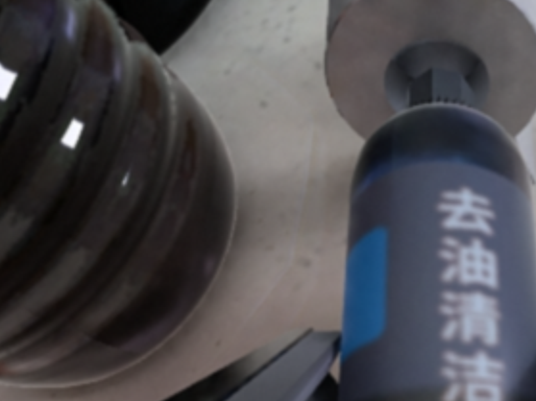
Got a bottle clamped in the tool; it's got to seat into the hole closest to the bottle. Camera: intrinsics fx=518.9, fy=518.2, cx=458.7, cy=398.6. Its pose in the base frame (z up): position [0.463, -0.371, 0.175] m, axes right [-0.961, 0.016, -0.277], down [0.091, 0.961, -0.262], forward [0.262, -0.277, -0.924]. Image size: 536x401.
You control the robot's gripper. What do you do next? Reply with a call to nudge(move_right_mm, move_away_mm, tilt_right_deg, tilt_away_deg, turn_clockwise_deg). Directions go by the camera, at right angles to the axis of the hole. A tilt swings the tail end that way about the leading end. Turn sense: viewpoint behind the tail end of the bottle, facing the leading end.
nudge(-0.8, 0.2, 0, 4, 0)

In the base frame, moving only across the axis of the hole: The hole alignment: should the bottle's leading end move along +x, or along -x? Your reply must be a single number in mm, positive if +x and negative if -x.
0.9

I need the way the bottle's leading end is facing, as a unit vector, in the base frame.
[0.03, -1.00, -0.07]

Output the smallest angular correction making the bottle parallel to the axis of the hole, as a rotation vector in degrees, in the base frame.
[-4, 0, -2]

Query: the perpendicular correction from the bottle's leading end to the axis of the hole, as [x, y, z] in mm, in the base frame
[0.9, 0.0, 0.0]
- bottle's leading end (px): (440, 99)
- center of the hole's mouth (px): (437, 87)
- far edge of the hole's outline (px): (437, 128)
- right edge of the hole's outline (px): (489, 88)
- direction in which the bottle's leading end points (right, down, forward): [-0.03, -0.94, 0.35]
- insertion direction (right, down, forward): [-0.02, -0.96, 0.28]
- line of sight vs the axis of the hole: 43 degrees
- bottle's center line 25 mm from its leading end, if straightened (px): (440, 169)
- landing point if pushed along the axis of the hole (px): (439, 87)
